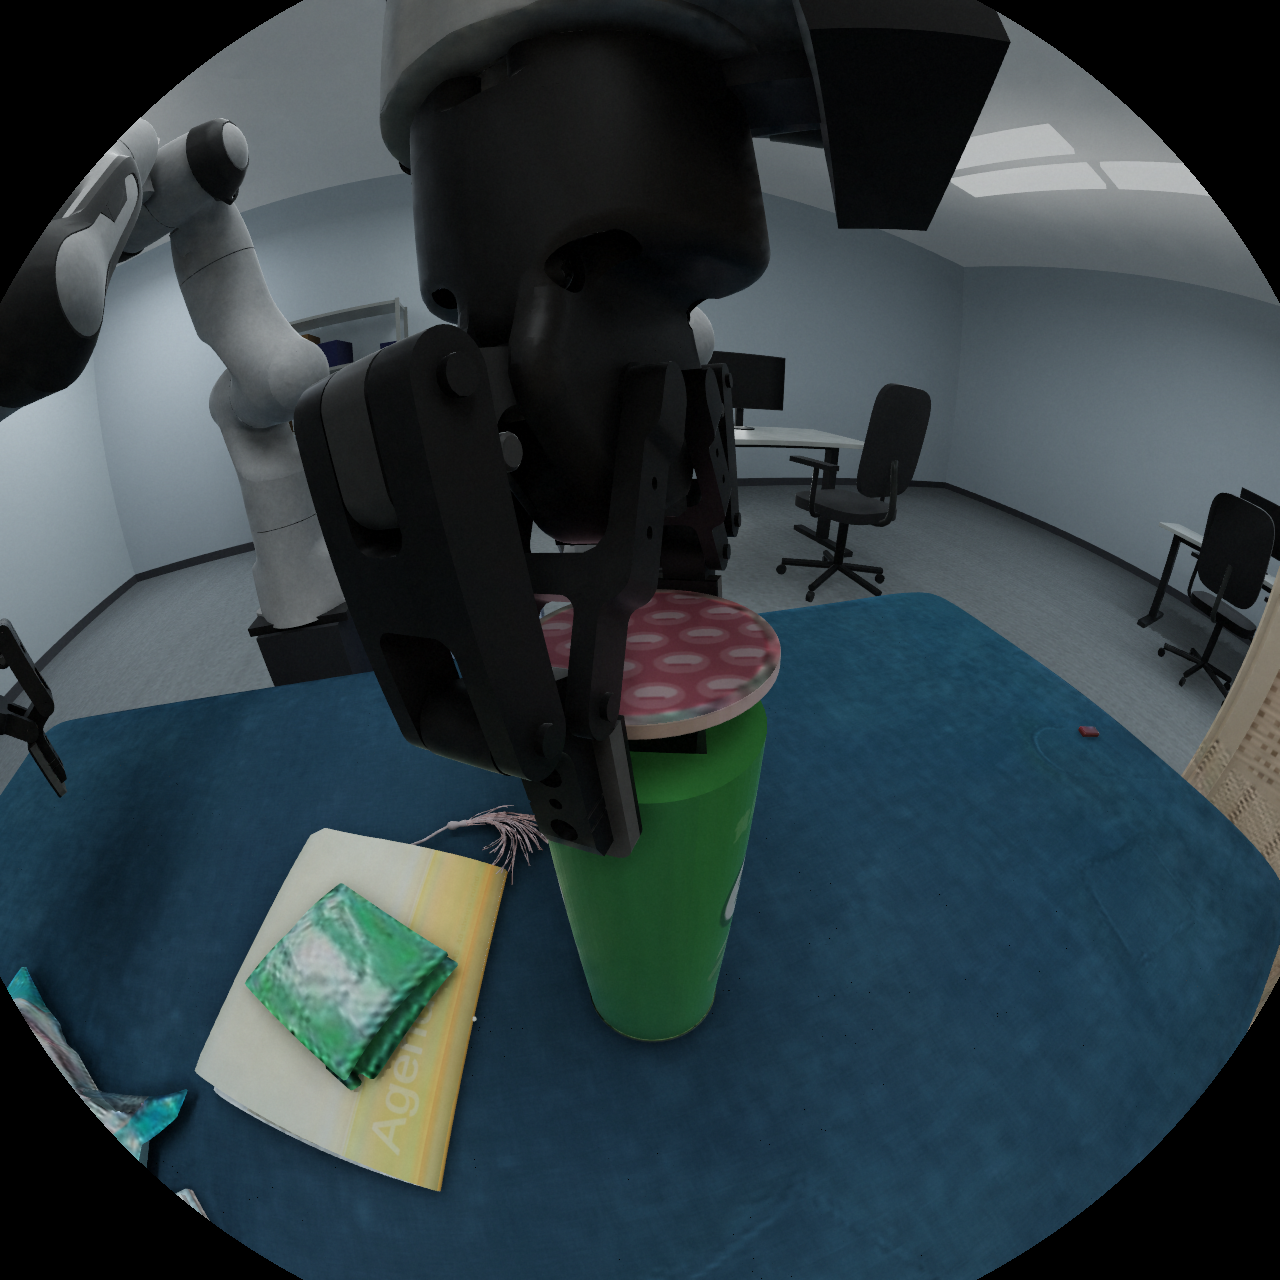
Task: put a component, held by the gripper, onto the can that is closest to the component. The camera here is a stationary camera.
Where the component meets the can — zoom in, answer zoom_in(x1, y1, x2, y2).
zoom_in(470, 480, 890, 900)
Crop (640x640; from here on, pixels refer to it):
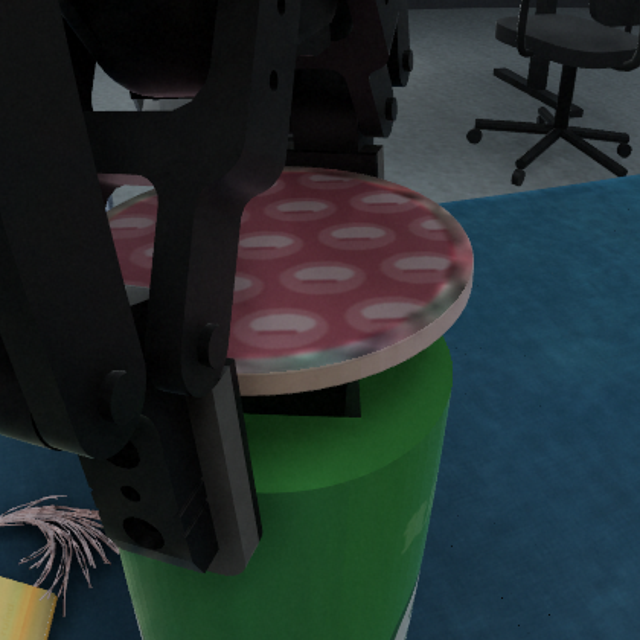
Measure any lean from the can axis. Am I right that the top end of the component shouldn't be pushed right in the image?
No
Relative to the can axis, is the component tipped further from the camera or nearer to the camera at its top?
further
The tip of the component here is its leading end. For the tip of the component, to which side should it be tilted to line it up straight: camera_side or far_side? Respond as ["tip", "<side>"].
["tip", "far_side"]
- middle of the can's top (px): (267, 352)
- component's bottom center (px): (265, 265)
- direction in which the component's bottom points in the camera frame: [0.06, 0.88, 0.47]
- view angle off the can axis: 52 degrees
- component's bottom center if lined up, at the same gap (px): (267, 267)
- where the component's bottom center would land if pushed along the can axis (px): (265, 351)
